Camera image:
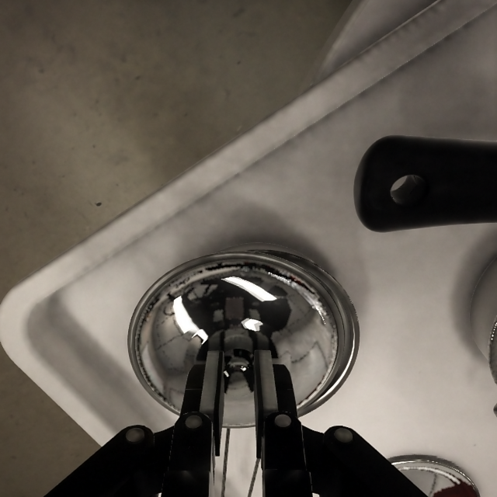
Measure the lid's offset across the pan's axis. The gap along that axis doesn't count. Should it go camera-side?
No.

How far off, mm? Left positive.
9.6 mm

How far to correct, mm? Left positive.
-9.6 mm

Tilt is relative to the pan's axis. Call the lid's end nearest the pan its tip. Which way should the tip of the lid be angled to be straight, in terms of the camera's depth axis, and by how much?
Away from the camera, 4°

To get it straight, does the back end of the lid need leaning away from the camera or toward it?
Toward the camera
